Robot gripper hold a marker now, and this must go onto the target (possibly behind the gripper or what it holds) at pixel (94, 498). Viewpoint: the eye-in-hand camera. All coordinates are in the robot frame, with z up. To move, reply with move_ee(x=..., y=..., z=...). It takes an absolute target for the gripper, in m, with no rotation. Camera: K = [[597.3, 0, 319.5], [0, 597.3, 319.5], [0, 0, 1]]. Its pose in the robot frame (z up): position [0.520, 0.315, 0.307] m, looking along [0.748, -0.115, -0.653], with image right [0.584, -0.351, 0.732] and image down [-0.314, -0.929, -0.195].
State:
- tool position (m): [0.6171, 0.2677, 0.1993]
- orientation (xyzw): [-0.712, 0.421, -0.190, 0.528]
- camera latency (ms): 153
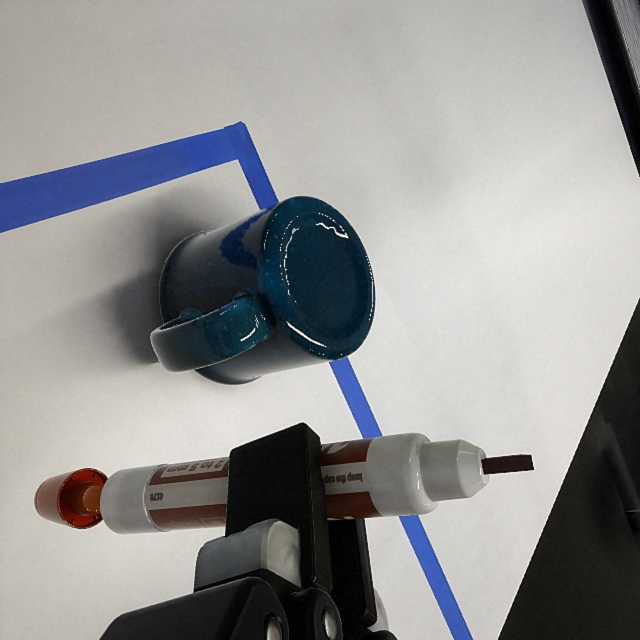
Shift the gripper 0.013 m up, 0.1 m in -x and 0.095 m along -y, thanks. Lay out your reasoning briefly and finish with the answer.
Now at [0.6171, 0.2677, 0.1993]
Move by [-0.1000, -0.0950, 0.0130]
x: 0.6171 - 0.1000 = 0.5171
y: 0.2677 - 0.0950 = 0.1727
z: 0.1993 + 0.0130 = 0.2123
Answer: move_ee(x=0.5171, y=0.1727, z=0.2123)
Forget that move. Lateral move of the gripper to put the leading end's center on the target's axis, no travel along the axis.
move_ee(x=0.6202, y=0.2669, z=0.1993)
